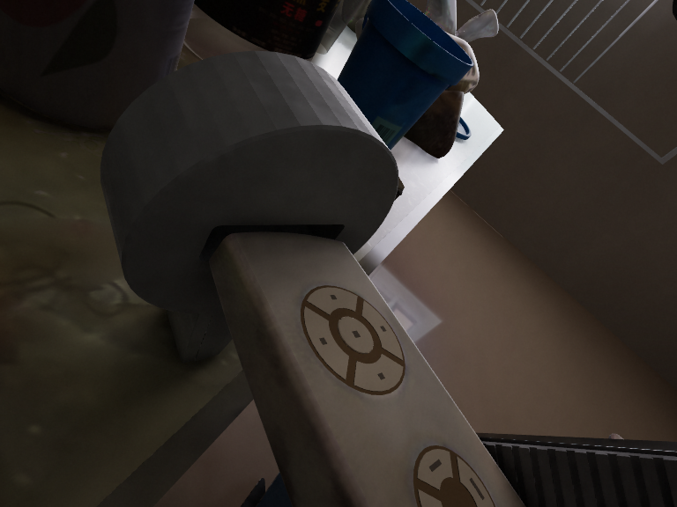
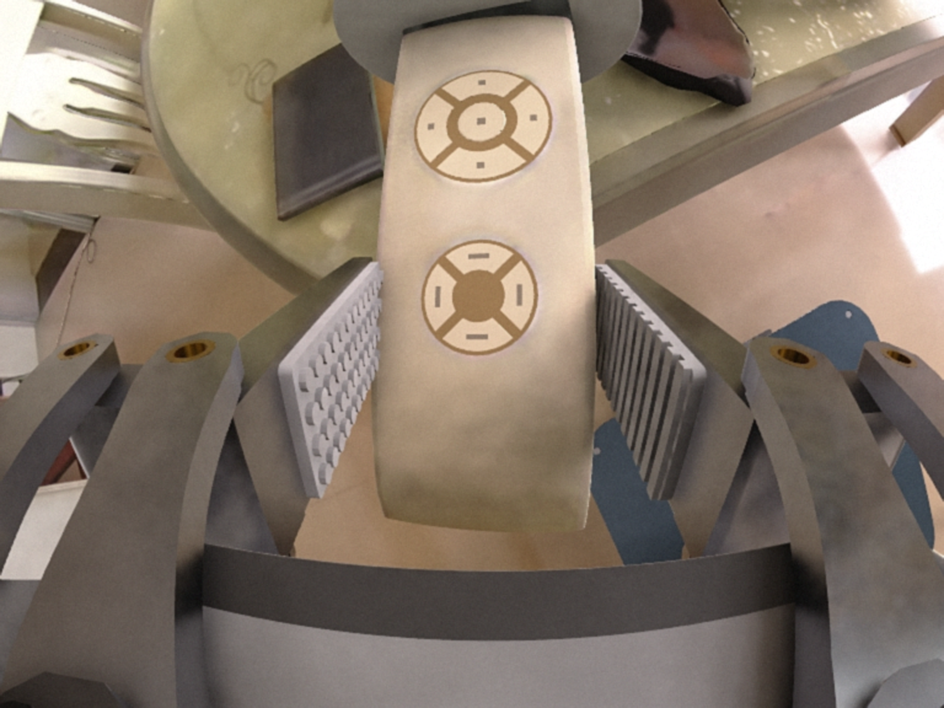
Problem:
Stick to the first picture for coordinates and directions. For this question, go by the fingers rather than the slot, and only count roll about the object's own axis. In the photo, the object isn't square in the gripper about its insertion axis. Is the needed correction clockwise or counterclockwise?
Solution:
Clockwise
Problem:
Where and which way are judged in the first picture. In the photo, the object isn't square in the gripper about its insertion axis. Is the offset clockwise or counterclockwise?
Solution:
Counterclockwise
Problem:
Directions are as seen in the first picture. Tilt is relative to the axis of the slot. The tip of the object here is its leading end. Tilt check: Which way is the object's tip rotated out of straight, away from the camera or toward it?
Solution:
The tip is rotated 2° away from the camera.
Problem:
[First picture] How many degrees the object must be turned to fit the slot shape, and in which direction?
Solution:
7° counterclockwise
